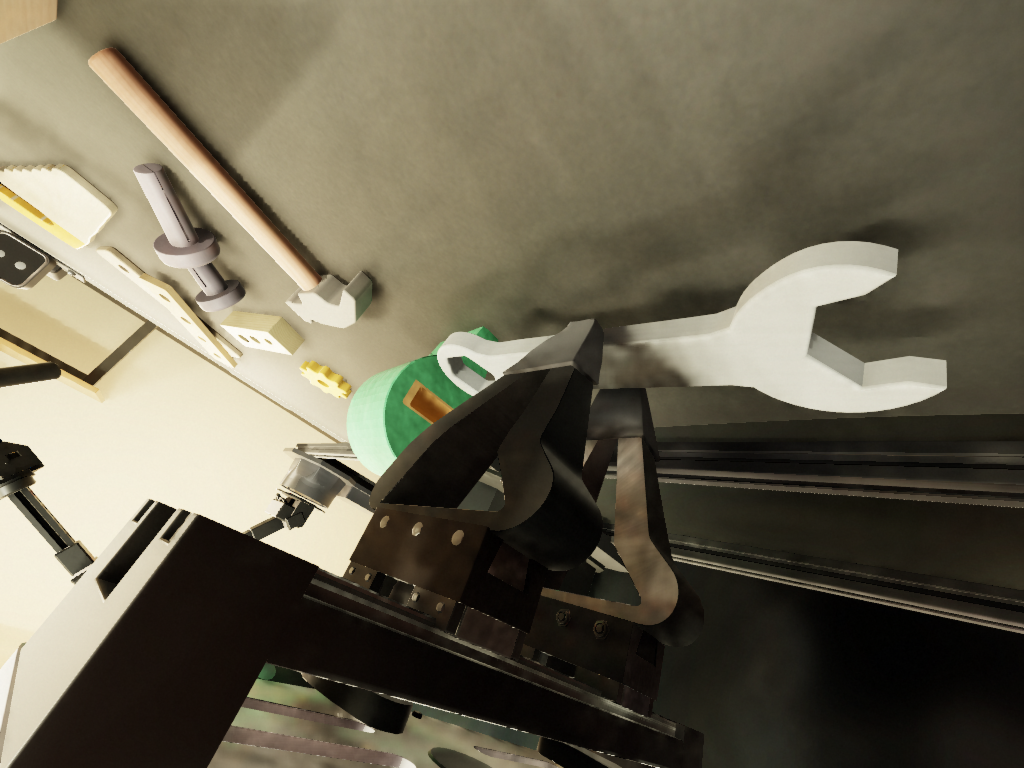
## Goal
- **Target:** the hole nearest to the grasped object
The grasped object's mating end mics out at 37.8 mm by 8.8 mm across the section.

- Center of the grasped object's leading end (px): [453, 371]
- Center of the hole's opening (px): [444, 417]
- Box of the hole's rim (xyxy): [409, 385, 476, 448]
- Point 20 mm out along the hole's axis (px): [466, 415]
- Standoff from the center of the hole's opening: 22.3 mm
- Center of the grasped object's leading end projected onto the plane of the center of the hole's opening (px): [429, 378]
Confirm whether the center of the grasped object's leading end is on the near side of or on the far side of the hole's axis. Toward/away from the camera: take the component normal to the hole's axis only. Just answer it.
Near side
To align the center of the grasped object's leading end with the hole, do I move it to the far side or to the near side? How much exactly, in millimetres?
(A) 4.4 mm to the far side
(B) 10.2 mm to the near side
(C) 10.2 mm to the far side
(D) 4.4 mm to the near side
A
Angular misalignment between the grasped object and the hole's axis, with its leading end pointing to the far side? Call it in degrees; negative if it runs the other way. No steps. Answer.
-1
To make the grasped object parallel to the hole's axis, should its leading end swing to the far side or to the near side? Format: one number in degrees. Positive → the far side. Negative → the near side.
+1
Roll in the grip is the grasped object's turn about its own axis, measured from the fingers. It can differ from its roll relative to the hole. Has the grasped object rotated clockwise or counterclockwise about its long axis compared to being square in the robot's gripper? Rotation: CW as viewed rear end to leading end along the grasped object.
Clockwise
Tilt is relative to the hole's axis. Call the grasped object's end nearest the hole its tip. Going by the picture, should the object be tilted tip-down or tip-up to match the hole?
tip-down
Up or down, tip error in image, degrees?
Up 6°
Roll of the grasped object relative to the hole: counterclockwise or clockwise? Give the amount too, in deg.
Clockwise, 5 deg
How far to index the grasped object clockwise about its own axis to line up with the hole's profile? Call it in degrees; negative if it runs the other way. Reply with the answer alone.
-5
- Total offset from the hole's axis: 22.5 mm
